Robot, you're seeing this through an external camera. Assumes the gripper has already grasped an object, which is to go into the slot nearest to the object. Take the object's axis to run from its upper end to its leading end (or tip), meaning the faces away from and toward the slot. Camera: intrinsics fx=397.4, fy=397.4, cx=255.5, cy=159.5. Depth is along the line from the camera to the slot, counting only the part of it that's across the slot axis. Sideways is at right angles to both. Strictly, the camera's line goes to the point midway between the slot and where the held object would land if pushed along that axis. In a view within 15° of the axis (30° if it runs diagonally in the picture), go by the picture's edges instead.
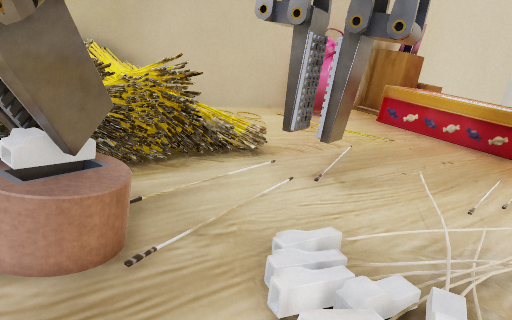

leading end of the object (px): (50, 159)
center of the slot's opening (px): (57, 168)
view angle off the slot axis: 70.2°
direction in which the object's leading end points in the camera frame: [-0.16, 0.95, 0.28]
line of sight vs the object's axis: 71.1°
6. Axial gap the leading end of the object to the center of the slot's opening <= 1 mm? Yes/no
yes
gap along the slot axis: 0.6 mm
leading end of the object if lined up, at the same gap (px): (57, 166)
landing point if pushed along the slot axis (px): (50, 161)
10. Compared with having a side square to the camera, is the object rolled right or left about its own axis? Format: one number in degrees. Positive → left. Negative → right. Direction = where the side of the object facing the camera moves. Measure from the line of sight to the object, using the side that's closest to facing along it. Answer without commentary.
-25.1
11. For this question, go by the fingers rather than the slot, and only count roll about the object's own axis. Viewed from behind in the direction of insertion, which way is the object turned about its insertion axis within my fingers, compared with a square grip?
Clockwise
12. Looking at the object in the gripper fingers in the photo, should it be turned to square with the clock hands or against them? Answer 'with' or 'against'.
against
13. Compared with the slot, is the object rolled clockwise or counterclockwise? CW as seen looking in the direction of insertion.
clockwise
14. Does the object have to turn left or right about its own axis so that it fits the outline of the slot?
right
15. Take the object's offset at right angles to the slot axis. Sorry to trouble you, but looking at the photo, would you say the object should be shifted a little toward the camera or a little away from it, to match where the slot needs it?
toward
